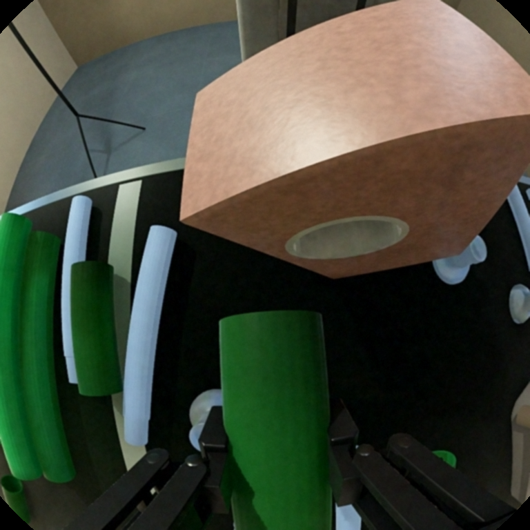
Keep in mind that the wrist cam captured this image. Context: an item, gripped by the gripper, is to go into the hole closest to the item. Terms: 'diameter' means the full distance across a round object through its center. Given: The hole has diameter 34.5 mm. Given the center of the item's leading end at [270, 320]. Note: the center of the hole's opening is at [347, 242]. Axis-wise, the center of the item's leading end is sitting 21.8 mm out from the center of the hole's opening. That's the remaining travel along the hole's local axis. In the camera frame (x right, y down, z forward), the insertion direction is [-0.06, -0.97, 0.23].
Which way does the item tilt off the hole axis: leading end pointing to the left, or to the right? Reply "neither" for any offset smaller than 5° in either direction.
neither
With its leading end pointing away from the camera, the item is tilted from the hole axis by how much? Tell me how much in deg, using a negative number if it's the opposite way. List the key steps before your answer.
If it were straight, the item would be seen about 90° from end-on
It's seen about 81° from end-on
Its back end leans 90 - 81 = 9° nearer to the camera, so its leading end points further from the camera
Answer: 9
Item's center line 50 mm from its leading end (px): [280, 477]
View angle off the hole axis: 73°
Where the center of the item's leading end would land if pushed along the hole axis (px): [265, 250]
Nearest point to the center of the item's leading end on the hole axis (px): [357, 312]
